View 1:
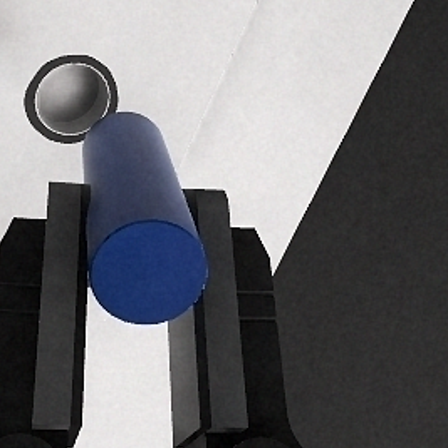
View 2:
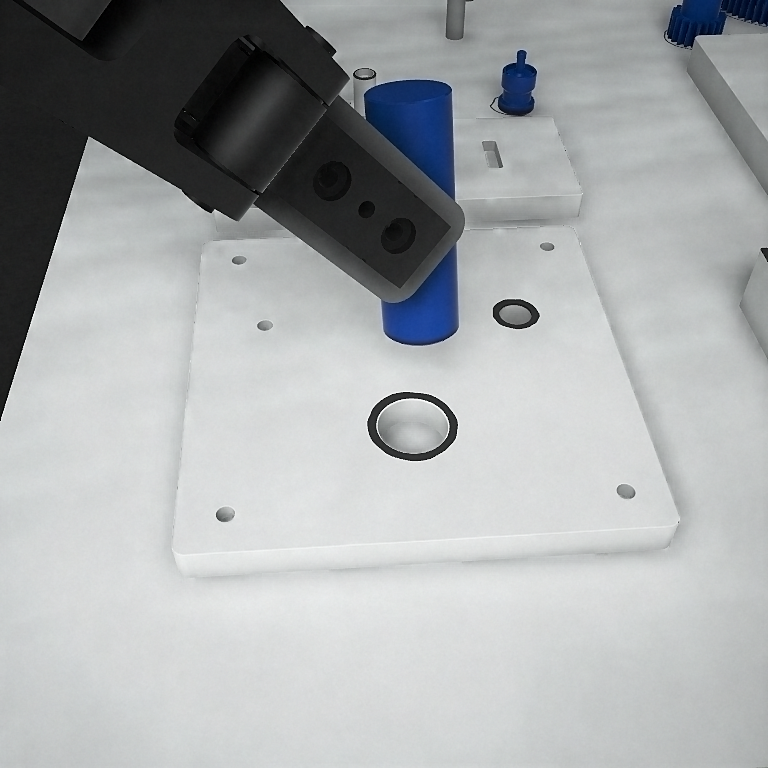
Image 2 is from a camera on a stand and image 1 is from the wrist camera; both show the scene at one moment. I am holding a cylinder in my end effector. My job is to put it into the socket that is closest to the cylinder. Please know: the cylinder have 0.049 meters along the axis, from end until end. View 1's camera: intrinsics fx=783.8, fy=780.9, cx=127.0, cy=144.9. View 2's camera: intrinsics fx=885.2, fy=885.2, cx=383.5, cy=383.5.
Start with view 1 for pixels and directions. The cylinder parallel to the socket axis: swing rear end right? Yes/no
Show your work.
Leading end at [123, 150]
30 mm back along its center line: [136, 215]
If it were straight, that would be at [180, 219]
The difference has a component of 42.4 px left
At about 6.04 px/mm, that's 42.4 / 6.04 = 7.0 mm
Its rear end leans asin(7.0 / 30) = 13° that way, so its leading end points right
Answer: yes

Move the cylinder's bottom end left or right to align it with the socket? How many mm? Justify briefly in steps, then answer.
Leading end at [123, 150], socket at [72, 99]
Gap along the axis ≈ 32.6 mm
Pushed straight in, it lands at [80, 98]
Its miss has a component of 7.9 px right
Scale that way ≈ 4.26 px/mm
Offset = 7.9 / 4.26 = 1.9 mm
Answer: left, 1.9 mm

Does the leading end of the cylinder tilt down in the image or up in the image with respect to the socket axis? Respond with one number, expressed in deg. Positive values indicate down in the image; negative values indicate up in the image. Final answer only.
3

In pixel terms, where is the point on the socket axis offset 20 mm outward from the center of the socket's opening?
[96, 129]

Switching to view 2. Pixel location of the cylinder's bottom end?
[421, 327]

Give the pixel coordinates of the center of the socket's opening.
[412, 425]

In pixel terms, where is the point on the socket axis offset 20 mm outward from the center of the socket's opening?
[414, 365]

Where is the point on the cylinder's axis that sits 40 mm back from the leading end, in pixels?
[410, 140]

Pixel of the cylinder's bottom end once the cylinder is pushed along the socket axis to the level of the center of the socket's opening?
[416, 430]
